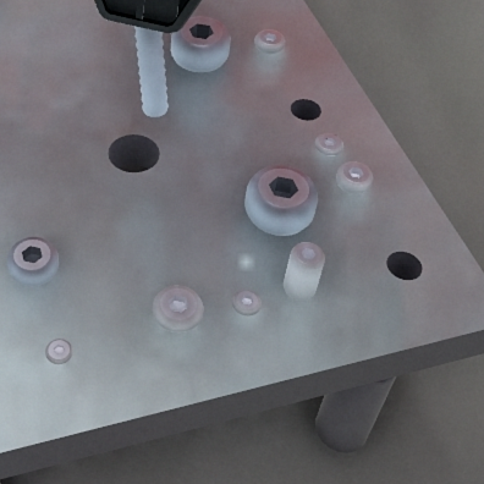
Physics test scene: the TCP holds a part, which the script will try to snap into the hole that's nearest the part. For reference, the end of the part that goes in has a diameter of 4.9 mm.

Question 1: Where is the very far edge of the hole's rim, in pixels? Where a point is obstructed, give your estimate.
(134, 134)
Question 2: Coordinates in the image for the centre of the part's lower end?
(155, 110)
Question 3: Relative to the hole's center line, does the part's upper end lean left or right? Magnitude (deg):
left, 6 degrees
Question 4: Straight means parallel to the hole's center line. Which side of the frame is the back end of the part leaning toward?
Left
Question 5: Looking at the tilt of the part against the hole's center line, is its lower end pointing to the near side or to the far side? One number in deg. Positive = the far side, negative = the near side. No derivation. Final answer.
-11
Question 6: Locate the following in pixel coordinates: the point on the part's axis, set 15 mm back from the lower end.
(149, 40)
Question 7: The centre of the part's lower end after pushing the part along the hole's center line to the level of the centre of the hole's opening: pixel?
(154, 141)
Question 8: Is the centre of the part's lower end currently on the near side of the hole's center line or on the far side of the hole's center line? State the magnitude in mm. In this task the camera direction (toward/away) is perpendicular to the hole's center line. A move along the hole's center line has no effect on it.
far side, 3.3 mm
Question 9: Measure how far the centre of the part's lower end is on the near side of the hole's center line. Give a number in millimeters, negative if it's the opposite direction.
-3.3
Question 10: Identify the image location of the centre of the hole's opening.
(133, 153)
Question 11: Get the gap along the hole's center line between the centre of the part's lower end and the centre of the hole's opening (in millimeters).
8.5 mm
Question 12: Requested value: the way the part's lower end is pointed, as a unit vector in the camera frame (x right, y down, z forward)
[0.10, 0.82, 0.57]
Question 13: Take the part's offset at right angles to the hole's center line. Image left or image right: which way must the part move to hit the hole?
Image left
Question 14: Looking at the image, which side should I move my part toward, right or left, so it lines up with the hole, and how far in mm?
Left, 3.9 mm
